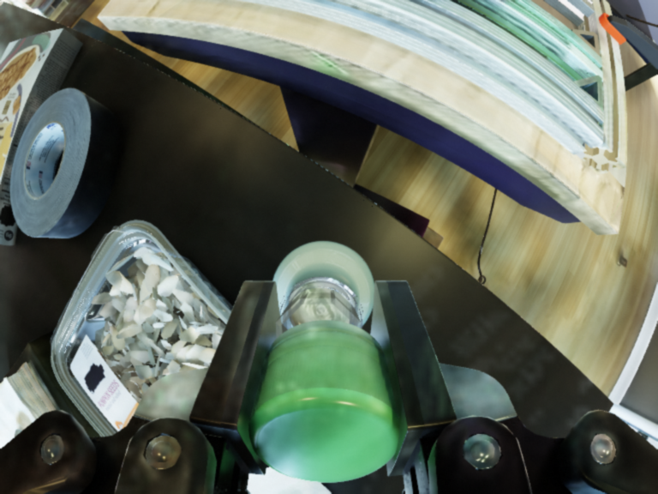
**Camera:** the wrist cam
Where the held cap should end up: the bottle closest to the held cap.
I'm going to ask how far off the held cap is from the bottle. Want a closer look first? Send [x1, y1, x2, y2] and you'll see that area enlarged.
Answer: [240, 244, 490, 494]
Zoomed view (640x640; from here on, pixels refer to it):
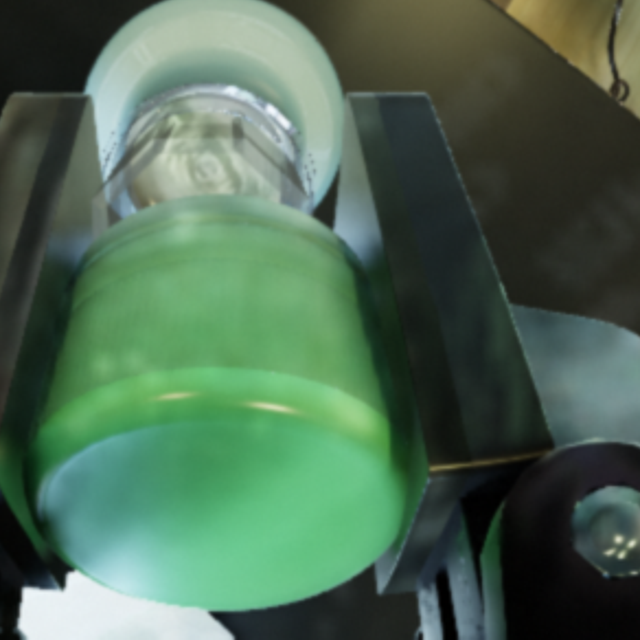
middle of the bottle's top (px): (200, 244)
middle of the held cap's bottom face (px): (219, 326)
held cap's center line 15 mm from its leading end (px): (218, 463)
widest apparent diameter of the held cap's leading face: 312 px
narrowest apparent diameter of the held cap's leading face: 238 px
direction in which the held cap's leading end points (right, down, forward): [0.00, -0.25, 0.97]
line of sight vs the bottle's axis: 18°
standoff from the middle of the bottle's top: 7.2 mm
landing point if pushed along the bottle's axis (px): (220, 294)
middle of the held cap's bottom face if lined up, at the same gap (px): (197, 271)
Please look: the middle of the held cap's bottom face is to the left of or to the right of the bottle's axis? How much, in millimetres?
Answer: 2.0 mm right
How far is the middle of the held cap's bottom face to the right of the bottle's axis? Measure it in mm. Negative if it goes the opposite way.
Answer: 2.0
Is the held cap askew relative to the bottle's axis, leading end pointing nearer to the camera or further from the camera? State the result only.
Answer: nearer
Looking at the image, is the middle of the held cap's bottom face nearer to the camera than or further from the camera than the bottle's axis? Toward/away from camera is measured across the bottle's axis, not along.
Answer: further
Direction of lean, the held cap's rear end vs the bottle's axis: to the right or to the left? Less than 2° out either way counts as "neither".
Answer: neither
